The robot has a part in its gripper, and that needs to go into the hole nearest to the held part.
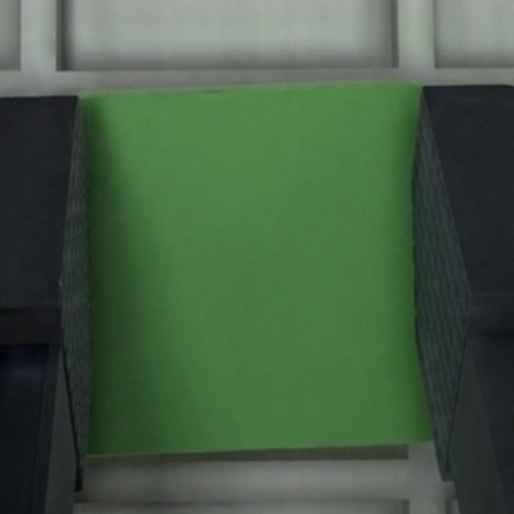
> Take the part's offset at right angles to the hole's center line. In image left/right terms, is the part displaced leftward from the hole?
No
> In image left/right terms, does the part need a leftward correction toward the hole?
Yes
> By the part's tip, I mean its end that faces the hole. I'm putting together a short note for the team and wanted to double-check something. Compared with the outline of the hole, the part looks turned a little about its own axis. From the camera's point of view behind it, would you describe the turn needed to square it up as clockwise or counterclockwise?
Clockwise
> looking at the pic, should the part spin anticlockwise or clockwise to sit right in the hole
clockwise
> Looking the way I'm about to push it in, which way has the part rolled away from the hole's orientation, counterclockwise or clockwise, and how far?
Counterclockwise, 2°.
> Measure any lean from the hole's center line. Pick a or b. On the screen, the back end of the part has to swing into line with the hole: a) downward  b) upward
b
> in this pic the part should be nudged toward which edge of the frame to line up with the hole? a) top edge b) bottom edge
b
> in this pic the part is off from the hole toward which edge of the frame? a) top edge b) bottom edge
a
